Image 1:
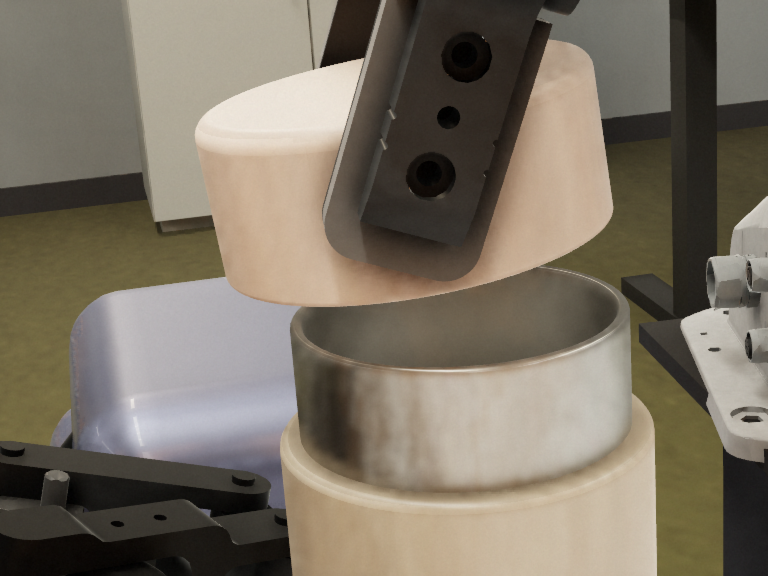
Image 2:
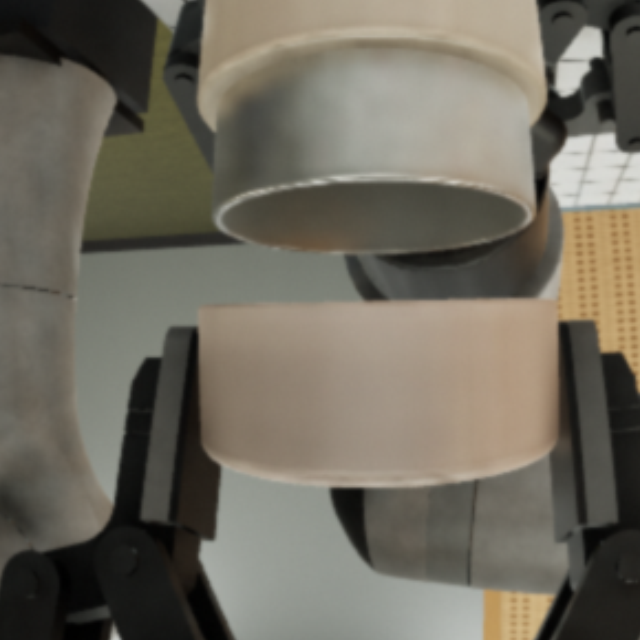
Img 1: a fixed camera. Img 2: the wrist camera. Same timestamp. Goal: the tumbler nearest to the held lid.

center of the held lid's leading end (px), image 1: [418, 238]
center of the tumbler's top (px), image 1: [458, 309]
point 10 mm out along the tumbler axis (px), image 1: [454, 251]
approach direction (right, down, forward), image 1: [0.07, 0.95, 0.30]
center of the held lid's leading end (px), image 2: [377, 303]
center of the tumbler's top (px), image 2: [374, 225]
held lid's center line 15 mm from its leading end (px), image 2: [379, 386]
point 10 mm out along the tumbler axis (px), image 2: [374, 282]
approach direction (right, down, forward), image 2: [-0.02, -0.98, 0.20]
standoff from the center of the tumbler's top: 12.9 mm
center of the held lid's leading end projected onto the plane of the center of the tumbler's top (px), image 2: [376, 232]
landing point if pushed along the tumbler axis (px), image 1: [423, 312]

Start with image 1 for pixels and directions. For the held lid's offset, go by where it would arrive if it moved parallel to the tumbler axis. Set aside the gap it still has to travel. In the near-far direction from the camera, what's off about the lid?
It's too near the camera.

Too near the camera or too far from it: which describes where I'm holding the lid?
Too near the camera.

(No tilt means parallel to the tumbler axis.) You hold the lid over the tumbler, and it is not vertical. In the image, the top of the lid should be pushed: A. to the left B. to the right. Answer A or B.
B

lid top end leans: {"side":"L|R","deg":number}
{"side":"L","deg":6.3}

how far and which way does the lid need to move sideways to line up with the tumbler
5.9 mm right
